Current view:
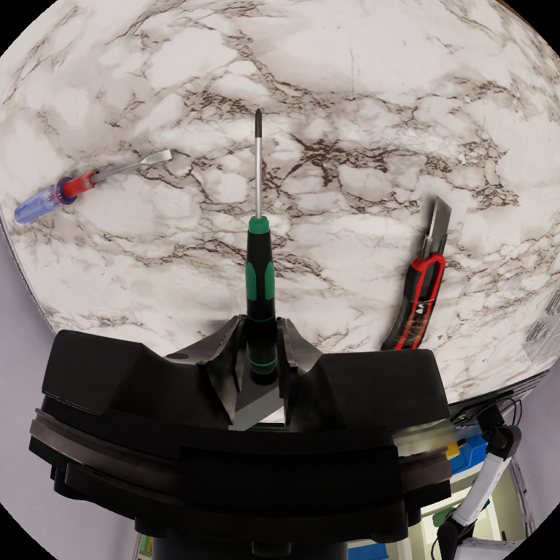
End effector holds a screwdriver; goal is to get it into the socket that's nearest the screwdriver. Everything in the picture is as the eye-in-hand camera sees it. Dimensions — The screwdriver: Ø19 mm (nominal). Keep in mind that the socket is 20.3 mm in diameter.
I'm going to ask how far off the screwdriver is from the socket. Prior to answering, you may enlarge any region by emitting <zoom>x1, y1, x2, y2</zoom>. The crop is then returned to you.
<zoom>200, 280, 330, 410</zoom>
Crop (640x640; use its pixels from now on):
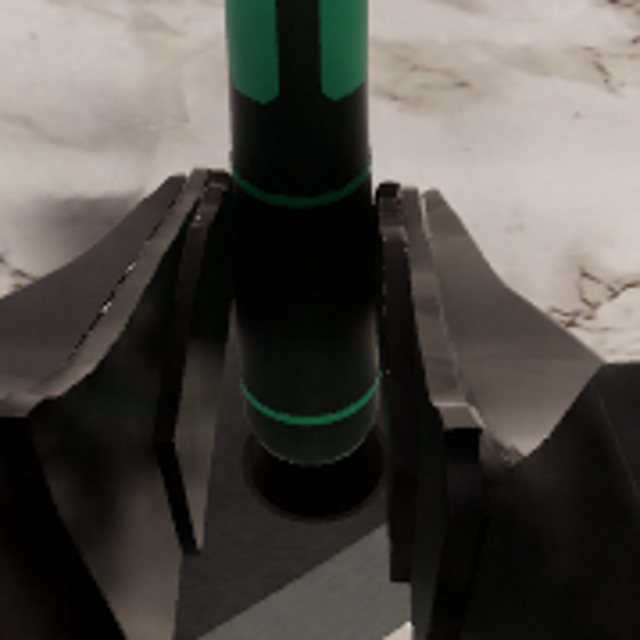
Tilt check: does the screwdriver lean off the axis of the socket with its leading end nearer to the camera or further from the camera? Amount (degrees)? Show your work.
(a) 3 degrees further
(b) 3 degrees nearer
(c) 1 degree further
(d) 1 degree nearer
If it were straight, the screwdriver would be seen about 36° from end-on
It's seen about 39° from end-on
Its back end leans 39 - 36 = 3° further from the camera, so its leading end points nearer to the camera
Answer: b
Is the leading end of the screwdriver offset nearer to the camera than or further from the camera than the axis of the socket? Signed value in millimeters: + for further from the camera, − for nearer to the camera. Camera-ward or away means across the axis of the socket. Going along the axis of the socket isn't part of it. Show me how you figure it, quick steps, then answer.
Leading end at (311, 422), socket at (316, 459)
Gap along the axis ≈ 12.1 mm
Pushed straight in, it lands at (315, 469)
Its miss has a component of 9.2 px nearer to the camera
Scale that way ≈ 5.49 px/mm
Offset = 9.2 / 5.49 = 1.7 mm
Answer: -1.7
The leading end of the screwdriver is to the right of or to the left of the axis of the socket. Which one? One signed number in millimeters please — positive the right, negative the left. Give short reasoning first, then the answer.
Leading end at (311, 422), socket at (316, 459)
Gap along the axis ≈ 12.1 mm
Pushed straight in, it lands at (315, 469)
Its miss has a component of 2.0 px to the left
Scale that way ≈ 6.71 px/mm
Offset = 2.0 / 6.71 = 0.3 mm
Answer: -0.3
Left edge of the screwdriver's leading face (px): (251, 425)
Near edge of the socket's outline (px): (320, 517)
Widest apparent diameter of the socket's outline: 136 px
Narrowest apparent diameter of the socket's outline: 111 px
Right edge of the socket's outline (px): (384, 455)
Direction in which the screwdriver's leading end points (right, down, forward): [-0.02, 0.85, 0.52]
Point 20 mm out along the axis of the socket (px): (310, 379)
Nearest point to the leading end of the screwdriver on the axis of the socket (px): (312, 413)
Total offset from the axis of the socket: 1.7 mm
